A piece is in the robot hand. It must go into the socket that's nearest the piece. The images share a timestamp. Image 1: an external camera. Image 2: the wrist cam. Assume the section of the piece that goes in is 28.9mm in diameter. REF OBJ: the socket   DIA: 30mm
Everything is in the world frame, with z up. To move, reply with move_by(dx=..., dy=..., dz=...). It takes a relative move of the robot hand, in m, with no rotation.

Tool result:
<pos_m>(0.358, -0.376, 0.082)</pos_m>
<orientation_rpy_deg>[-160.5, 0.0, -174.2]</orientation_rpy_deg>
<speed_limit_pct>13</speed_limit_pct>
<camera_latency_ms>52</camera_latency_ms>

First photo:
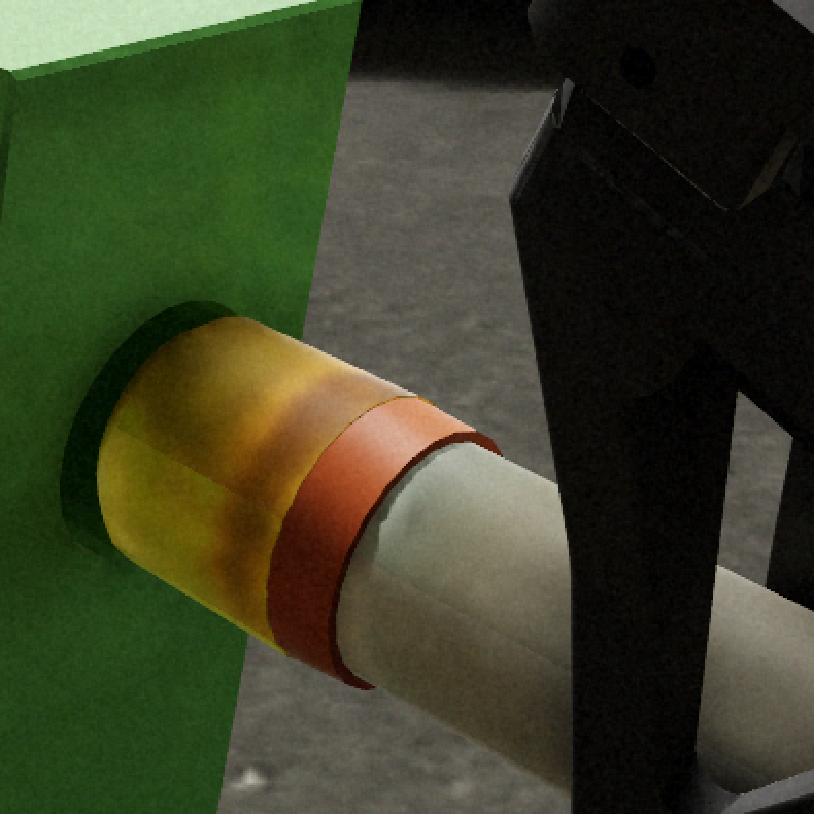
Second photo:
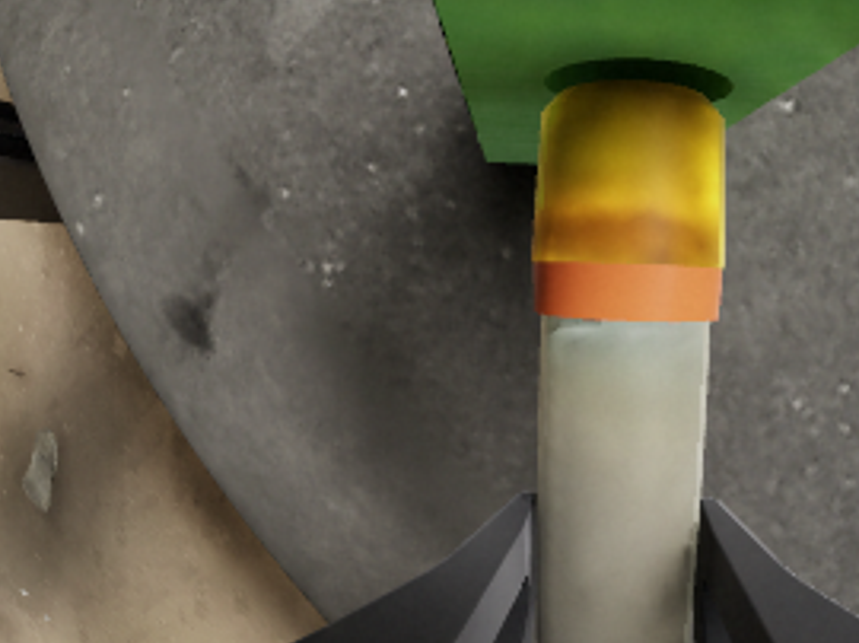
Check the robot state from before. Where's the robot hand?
(0.358, -0.376, 0.082)
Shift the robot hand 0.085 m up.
move_by(dx=0.000, dy=0.000, dz=0.085)
